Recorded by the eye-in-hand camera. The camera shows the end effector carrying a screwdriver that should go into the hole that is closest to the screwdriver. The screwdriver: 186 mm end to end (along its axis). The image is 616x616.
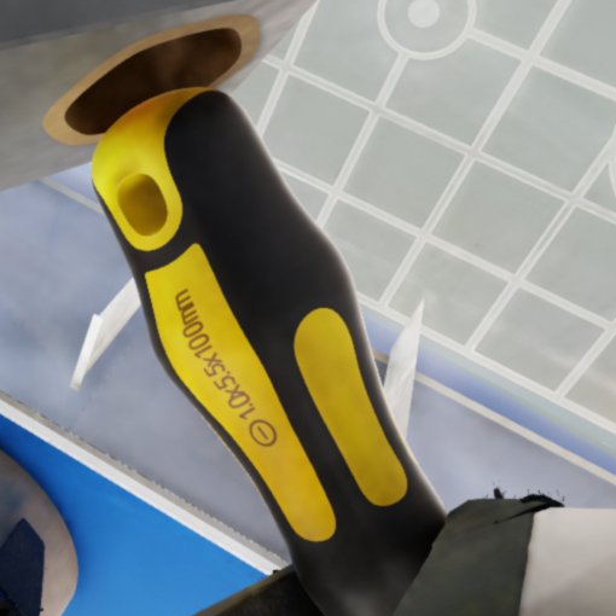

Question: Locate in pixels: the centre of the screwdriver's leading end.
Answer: (149, 106)
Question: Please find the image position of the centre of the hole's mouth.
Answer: (156, 85)
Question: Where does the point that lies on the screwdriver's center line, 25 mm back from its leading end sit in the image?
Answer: (229, 265)
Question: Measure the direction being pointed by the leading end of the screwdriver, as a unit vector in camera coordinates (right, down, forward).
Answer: [-0.45, -0.87, 0.19]
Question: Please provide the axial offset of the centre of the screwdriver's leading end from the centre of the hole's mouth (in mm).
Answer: 0.8
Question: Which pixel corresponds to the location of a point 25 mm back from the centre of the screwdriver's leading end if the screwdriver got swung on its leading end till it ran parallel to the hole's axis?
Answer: (228, 266)
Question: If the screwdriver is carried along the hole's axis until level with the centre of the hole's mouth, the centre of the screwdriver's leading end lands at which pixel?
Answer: (147, 102)
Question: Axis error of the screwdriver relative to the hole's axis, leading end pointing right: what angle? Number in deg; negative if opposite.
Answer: 0
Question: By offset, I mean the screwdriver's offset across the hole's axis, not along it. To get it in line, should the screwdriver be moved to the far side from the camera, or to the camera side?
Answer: To the camera side, 4.7 mm.
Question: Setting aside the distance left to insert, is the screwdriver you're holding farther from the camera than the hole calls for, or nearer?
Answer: Farther
